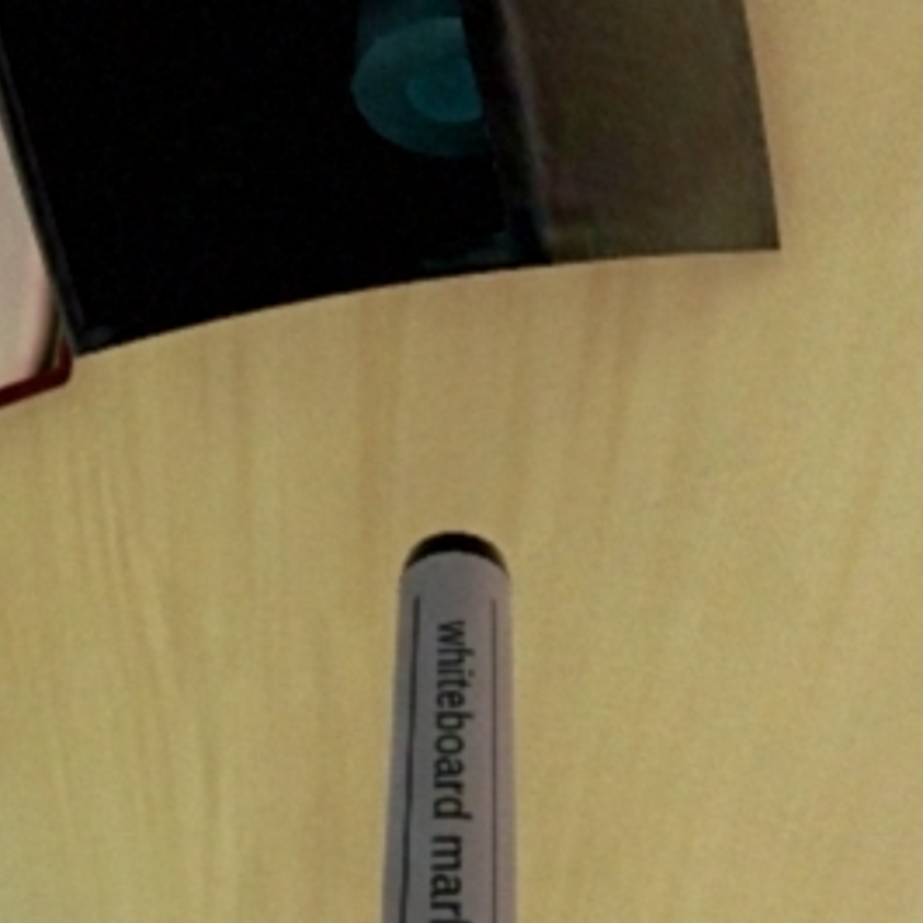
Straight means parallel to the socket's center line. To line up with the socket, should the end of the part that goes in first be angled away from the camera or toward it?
toward
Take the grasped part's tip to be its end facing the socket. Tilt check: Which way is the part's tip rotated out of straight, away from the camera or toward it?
The tip is rotated 14° away from the camera.
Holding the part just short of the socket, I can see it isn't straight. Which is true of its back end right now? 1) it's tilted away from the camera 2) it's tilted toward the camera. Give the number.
2
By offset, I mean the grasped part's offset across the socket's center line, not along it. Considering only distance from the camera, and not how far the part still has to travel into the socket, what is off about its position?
It is too far from the camera
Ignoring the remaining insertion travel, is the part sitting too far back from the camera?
Yes.
